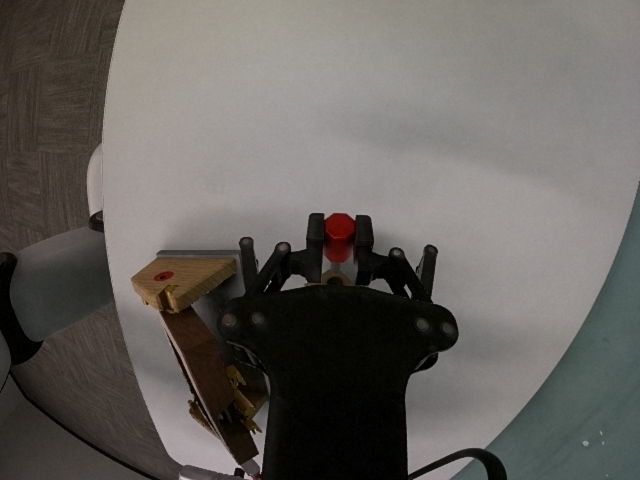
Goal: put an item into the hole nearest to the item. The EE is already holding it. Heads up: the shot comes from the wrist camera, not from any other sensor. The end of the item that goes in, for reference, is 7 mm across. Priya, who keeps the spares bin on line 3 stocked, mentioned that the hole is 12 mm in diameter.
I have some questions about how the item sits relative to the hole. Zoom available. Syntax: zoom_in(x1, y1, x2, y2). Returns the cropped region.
zoom_in(280, 210, 380, 310)
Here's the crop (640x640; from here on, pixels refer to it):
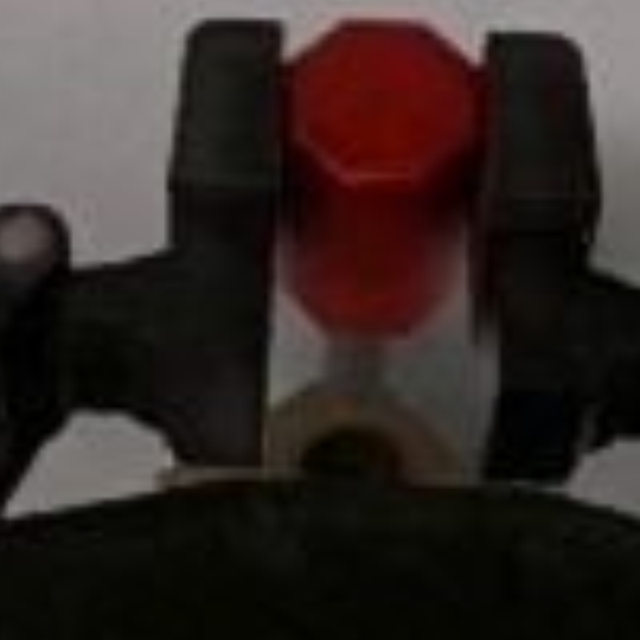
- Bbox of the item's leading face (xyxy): [320, 351, 386, 412]
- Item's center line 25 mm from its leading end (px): (365, 272)
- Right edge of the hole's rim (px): (404, 467)
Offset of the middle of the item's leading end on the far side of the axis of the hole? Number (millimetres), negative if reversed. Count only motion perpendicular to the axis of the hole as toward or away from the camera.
-4.9
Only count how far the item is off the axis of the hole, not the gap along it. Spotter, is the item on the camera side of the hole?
Yes
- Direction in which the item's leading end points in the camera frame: [0.00, 0.49, 0.87]
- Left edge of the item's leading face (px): (320, 382)
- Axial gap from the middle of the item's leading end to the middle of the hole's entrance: 22.5 mm
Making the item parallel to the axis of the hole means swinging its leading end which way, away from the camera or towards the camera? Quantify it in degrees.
14.9° towards
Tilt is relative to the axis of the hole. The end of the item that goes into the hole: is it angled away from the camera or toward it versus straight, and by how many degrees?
Away from the camera, 14.9°
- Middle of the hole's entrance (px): (351, 469)
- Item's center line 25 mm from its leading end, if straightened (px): (344, 214)
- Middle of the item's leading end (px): (353, 381)
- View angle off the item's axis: 23.3°
